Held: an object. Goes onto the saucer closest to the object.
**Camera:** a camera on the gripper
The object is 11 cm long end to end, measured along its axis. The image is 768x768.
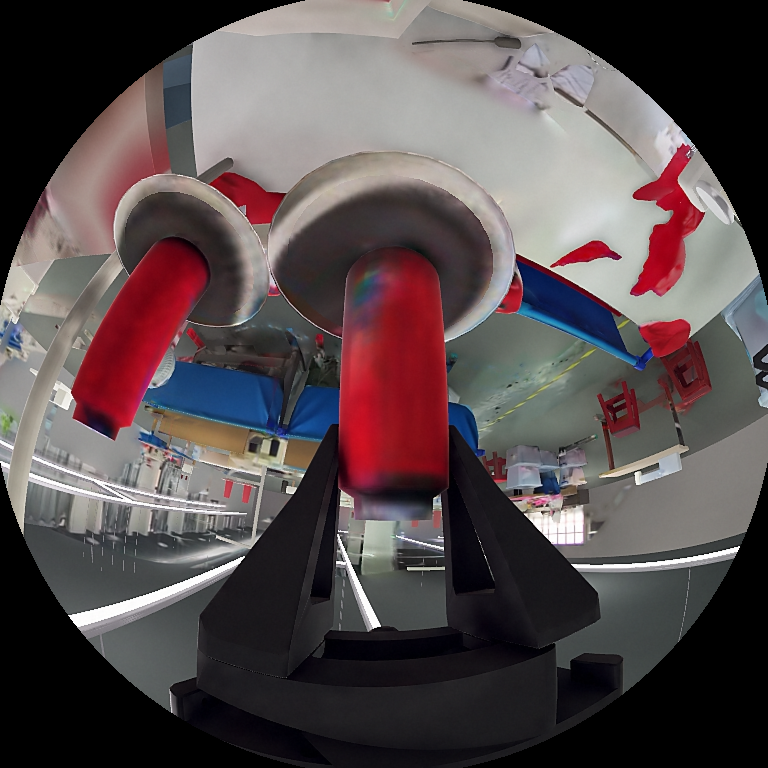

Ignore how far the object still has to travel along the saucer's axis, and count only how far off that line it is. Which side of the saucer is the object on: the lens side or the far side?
the far side
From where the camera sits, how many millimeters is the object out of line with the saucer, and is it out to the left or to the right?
2.6 mm, to the right
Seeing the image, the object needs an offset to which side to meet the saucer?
The left
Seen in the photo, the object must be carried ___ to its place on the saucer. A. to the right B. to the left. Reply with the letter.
B
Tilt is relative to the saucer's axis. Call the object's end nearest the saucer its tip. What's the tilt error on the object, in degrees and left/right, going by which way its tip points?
4° left
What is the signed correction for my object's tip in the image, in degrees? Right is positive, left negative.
4°
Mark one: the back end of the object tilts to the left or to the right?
right
